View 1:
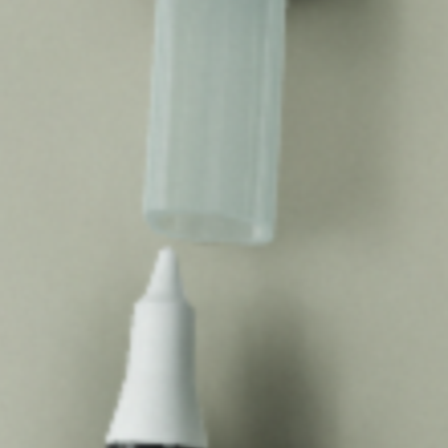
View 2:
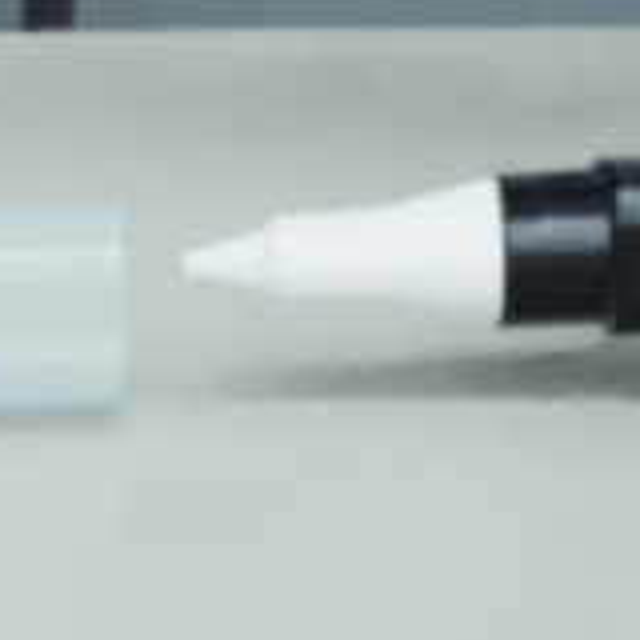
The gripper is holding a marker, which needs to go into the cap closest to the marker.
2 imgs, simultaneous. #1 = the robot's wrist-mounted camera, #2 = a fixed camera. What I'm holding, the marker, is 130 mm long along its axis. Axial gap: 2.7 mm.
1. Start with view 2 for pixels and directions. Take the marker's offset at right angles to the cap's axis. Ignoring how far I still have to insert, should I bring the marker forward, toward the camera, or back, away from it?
I should bring it back.
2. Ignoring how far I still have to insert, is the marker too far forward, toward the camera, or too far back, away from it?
It's too far forward.
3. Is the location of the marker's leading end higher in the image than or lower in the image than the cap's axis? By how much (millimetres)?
2.0 mm higher
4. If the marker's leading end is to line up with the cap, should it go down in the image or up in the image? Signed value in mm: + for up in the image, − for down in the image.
-2.0
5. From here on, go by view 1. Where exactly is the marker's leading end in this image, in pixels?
x=168, y=247
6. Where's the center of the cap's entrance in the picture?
x=209, y=227
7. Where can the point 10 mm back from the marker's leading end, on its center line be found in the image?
x=162, y=361
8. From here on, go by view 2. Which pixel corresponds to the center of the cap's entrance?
x=125, y=304
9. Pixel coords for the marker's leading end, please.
x=175, y=266
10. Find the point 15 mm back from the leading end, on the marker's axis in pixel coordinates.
x=451, y=253
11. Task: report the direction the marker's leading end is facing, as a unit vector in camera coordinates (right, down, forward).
[-0.97, 0.00, -0.23]
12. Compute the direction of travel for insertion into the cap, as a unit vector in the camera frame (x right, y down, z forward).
[-0.98, -0.02, -0.21]
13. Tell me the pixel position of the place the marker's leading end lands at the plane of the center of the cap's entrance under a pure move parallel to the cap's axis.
x=125, y=267
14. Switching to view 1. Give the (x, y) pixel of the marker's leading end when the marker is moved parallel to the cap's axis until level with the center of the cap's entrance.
x=170, y=217
